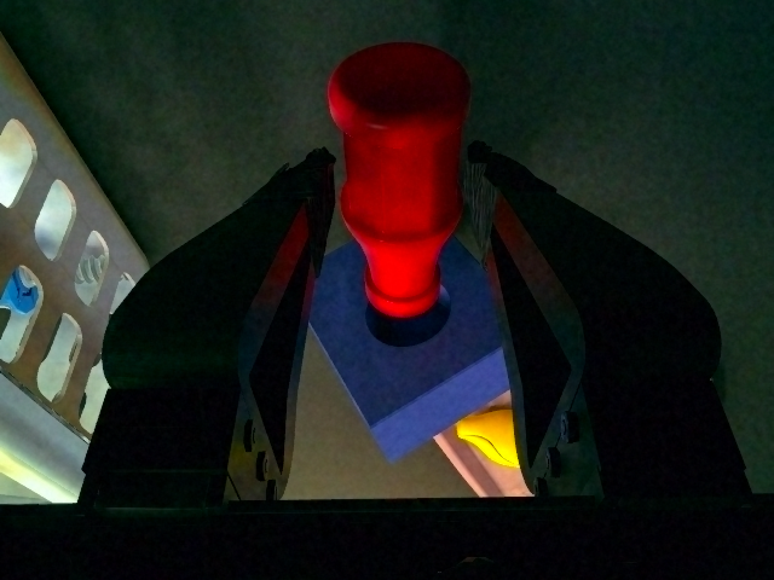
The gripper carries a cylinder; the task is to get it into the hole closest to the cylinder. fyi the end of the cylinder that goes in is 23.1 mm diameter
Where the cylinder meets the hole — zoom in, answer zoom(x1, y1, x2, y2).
zoom(160, 0, 580, 420)
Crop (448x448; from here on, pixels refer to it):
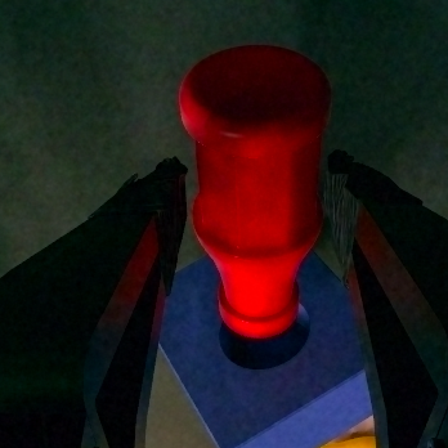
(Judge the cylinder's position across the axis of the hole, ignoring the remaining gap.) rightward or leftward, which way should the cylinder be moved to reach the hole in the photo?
leftward
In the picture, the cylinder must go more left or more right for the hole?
More left
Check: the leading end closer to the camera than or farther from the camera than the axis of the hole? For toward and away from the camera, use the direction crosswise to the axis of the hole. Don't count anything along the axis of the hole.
Farther
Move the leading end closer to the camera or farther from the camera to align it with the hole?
Closer
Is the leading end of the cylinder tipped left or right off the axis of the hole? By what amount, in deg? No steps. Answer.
Left, 11°
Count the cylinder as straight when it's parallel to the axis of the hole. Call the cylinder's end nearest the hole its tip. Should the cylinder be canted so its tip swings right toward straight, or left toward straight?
Right
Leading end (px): (259, 308)
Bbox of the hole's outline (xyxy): [219, 293, 310, 369]
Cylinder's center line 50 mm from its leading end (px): (257, 177)
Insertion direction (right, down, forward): [0.23, 0.60, 0.77]
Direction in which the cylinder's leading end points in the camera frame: [0.03, 0.61, 0.79]
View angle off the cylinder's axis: 38°
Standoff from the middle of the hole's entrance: 8.9 mm
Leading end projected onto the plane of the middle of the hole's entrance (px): (265, 325)
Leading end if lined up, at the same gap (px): (257, 312)
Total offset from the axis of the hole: 1.6 mm
